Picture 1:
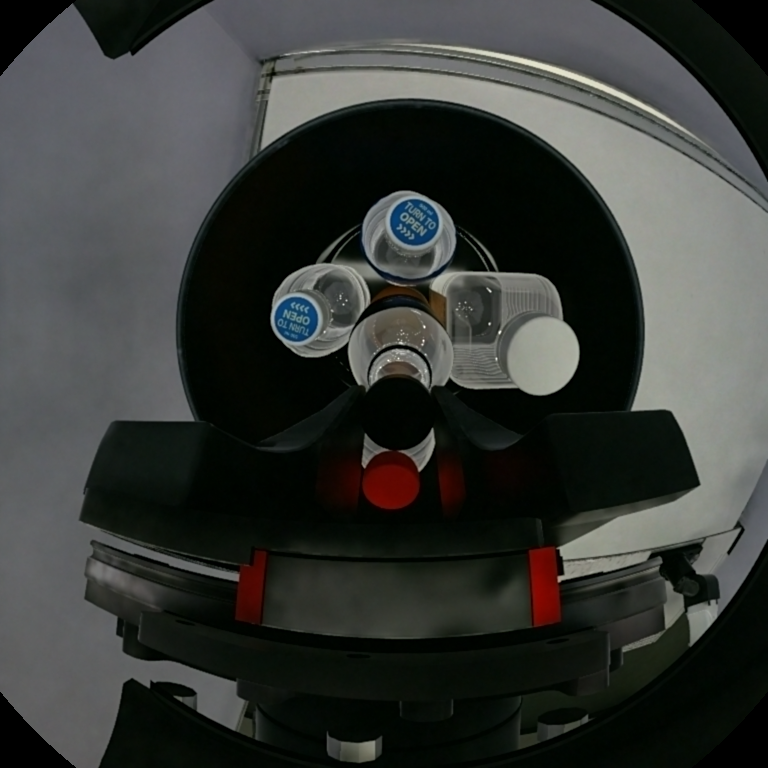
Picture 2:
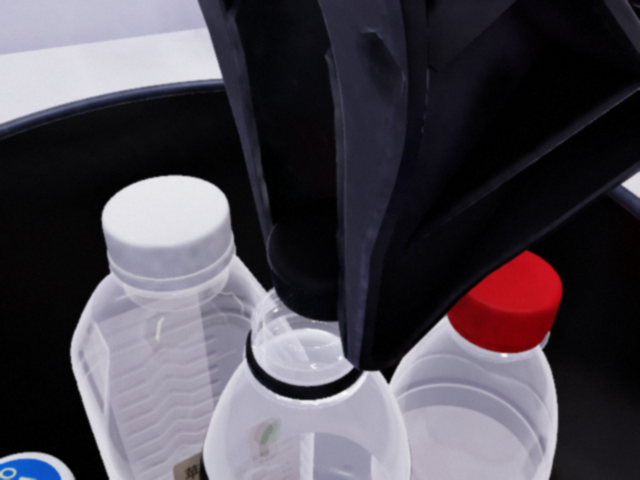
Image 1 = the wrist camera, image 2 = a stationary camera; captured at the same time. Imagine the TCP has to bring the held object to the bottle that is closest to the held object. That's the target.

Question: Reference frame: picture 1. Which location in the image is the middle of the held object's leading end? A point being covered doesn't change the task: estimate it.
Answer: (397, 409)
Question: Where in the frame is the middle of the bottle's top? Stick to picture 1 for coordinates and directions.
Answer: (398, 385)
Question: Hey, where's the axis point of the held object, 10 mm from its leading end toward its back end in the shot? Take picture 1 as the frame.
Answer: (397, 414)
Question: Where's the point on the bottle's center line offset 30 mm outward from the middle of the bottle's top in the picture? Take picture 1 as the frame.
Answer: (397, 411)
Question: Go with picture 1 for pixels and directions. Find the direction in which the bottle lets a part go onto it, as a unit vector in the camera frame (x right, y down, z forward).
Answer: [0.06, -0.31, 0.95]
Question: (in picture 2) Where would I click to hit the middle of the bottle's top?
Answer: (308, 311)
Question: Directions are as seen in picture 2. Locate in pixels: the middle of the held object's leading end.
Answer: (336, 272)
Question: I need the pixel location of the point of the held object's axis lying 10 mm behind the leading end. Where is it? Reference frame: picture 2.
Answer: (332, 241)
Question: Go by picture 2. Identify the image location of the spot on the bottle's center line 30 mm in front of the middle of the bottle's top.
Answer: (309, 208)
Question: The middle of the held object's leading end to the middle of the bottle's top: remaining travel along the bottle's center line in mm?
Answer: 9.5 mm
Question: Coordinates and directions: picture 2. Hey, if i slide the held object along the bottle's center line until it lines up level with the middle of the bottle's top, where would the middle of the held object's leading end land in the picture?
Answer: (335, 301)
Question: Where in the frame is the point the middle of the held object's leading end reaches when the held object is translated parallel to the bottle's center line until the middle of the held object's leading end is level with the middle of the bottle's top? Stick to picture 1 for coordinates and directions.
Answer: (398, 401)
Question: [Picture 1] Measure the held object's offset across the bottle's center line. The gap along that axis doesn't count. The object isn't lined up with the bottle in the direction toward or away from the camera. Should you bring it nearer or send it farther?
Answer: Nearer
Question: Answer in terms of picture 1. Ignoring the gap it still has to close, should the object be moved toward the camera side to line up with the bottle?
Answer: Yes
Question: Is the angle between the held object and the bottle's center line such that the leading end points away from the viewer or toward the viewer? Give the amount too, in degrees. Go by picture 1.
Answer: Away, 9.5°
